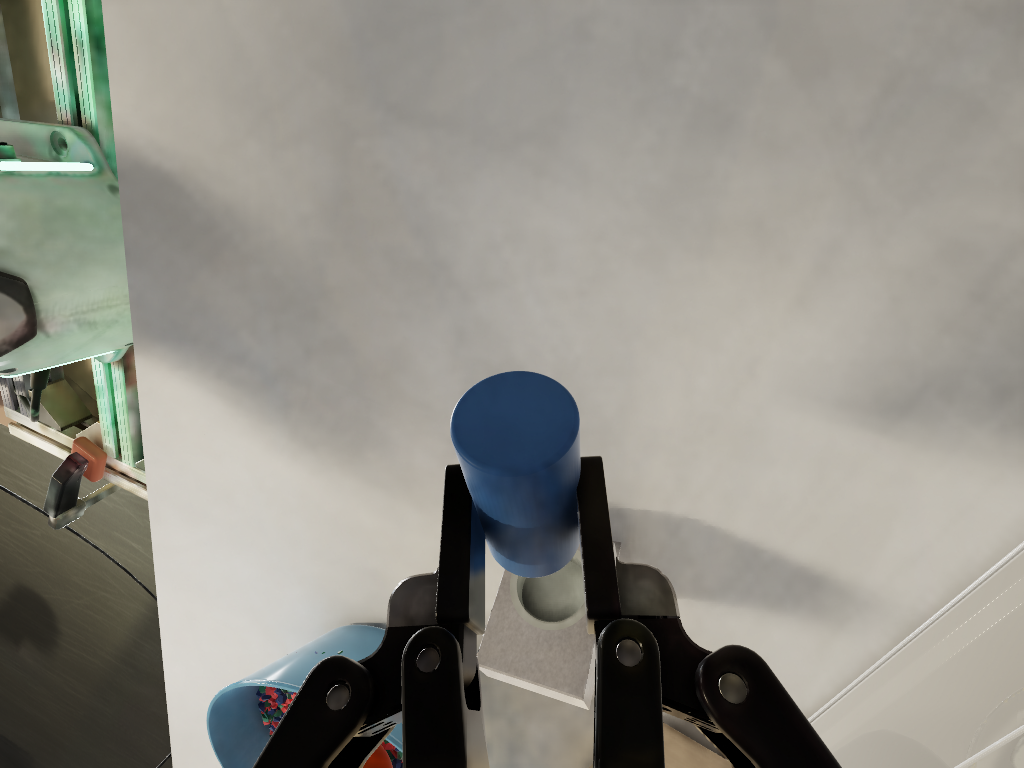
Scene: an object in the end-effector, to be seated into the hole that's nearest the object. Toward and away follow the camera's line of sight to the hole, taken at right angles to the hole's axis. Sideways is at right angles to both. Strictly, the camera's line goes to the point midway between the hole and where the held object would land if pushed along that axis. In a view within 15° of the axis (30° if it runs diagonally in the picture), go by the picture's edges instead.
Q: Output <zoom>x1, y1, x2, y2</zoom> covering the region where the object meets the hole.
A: <zoom>380, 330, 760, 710</zoom>
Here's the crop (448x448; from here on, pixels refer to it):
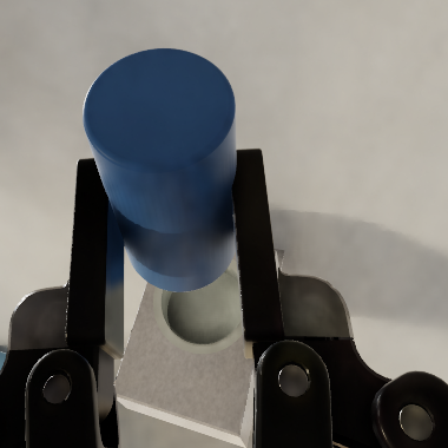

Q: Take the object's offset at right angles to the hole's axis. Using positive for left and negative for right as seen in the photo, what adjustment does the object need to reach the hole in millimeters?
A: +1.7 mm

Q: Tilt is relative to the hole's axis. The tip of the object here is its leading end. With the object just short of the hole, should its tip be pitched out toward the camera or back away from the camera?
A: Out toward the camera

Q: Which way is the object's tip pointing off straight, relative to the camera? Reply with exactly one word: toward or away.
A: away

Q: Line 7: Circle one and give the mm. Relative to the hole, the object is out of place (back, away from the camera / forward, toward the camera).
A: Forward, toward the camera, 7.9 mm

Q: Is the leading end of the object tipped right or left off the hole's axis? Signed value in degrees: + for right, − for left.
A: -6.1

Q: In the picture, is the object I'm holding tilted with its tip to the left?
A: Yes

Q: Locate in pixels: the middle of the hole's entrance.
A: (202, 299)

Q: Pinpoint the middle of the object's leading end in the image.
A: (181, 237)

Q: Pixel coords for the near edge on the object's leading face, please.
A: (204, 288)

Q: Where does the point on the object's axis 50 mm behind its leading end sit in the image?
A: (161, 126)

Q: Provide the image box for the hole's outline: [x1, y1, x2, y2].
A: [161, 258, 245, 344]

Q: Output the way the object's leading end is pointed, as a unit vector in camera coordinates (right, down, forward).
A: [0.11, 0.65, 0.75]

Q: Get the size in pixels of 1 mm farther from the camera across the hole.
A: 2.9

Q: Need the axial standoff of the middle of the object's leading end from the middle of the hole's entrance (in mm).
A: 63.5 mm

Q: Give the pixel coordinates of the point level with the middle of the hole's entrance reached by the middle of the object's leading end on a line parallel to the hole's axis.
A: (216, 318)

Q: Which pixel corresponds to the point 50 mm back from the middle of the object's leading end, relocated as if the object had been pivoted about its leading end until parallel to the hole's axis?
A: (133, 128)
